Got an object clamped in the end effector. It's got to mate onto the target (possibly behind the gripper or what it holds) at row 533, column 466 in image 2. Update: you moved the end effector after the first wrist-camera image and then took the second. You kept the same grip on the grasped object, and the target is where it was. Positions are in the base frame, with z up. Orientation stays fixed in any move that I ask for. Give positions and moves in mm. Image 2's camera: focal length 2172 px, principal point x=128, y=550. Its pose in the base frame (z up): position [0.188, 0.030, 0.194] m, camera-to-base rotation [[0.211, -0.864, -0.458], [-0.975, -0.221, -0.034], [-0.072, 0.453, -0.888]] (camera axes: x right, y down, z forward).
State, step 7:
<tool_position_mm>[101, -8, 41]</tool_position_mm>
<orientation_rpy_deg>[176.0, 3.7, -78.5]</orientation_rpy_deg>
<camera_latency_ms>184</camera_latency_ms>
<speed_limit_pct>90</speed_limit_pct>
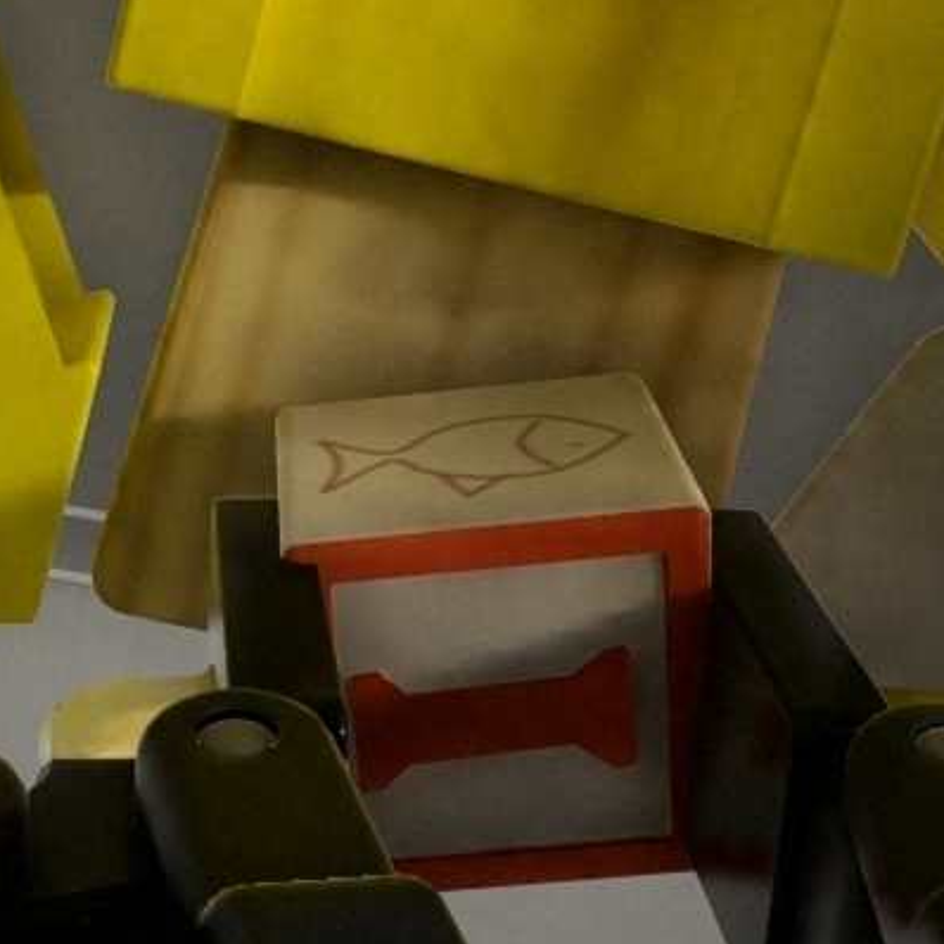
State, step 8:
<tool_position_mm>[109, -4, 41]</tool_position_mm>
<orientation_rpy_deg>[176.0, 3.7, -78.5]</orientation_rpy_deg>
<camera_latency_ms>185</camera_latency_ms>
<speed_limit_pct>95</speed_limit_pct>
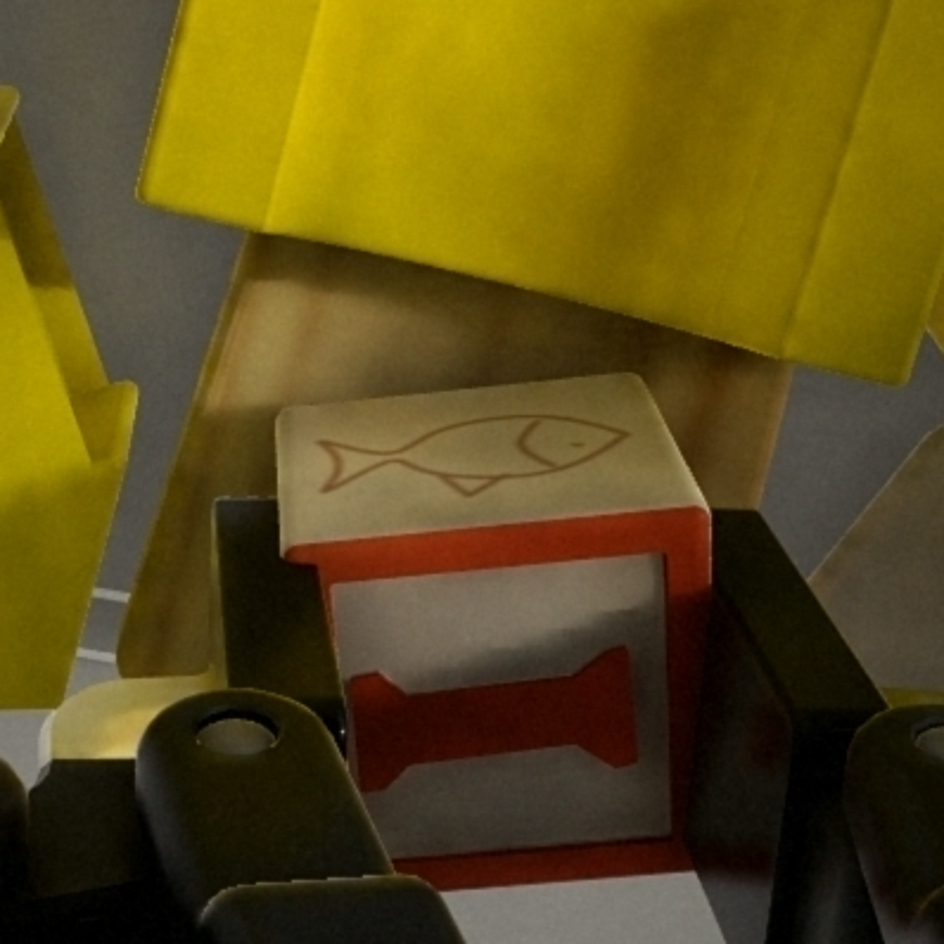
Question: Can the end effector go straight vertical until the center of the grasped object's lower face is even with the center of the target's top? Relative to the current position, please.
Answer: [0, 0, -14]
